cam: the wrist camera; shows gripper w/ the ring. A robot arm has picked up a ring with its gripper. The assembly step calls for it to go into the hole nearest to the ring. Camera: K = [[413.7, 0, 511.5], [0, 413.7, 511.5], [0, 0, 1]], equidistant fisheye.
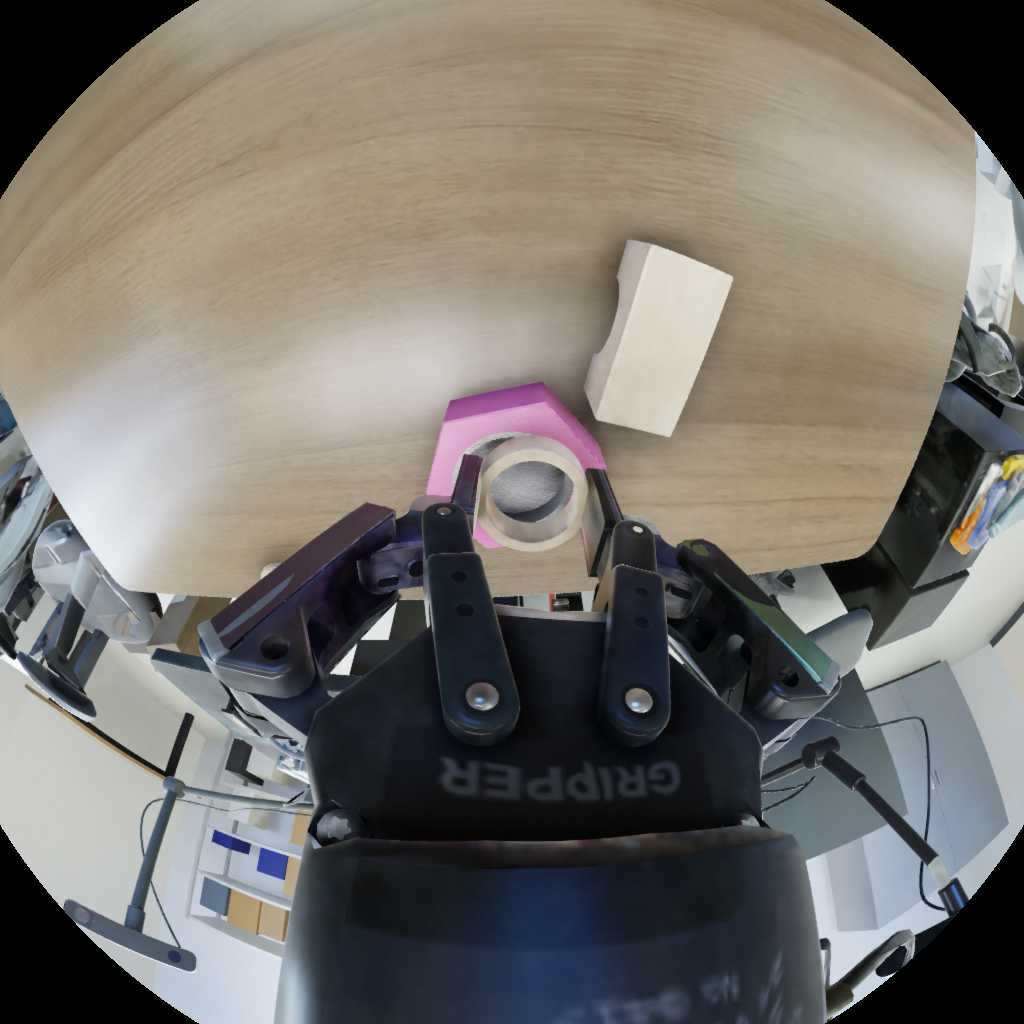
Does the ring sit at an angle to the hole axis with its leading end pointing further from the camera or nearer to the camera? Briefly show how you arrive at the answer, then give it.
Leading end at (531, 485)
10 mm back along its center line: (532, 497)
If it were straight, that would be at (532, 501)
The difference has a component of 3.8 px nearer to the camera
At about 2.19 px/mm, that's 3.8 / 2.19 = 1.7 mm
Its tail end leans asin(1.7 / 10) = 10° that way, so its leading end points further from the camera
=> further
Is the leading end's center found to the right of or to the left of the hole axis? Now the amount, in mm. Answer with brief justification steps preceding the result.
Leading end at (531, 485), hole at (512, 485)
Gap along the axis ≈ 5.2 mm
Pushed straight in, it lands at (530, 477)
Its miss has a component of 18.4 px to the right
Scale that way ≈ 2.54 px/mm
Offset = 18.4 / 2.54 = 7.2 mm
=> right, 7.2 mm
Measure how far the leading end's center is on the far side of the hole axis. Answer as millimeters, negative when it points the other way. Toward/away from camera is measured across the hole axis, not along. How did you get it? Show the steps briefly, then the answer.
Leading end at (531, 485), hole at (512, 485)
Gap along the axis ≈ 5.2 mm
Pushed straight in, it lands at (530, 477)
Its miss has a component of 6.8 px nearer to the camera
Scale that way ≈ 2.07 px/mm
Offset = 6.8 / 2.07 = 3.3 mm
=> -3.3
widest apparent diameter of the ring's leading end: 107 px
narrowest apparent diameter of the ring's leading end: 96 px
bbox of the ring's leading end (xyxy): [477, 434, 584, 531]
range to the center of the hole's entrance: 16.4 cm
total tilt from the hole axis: 10°
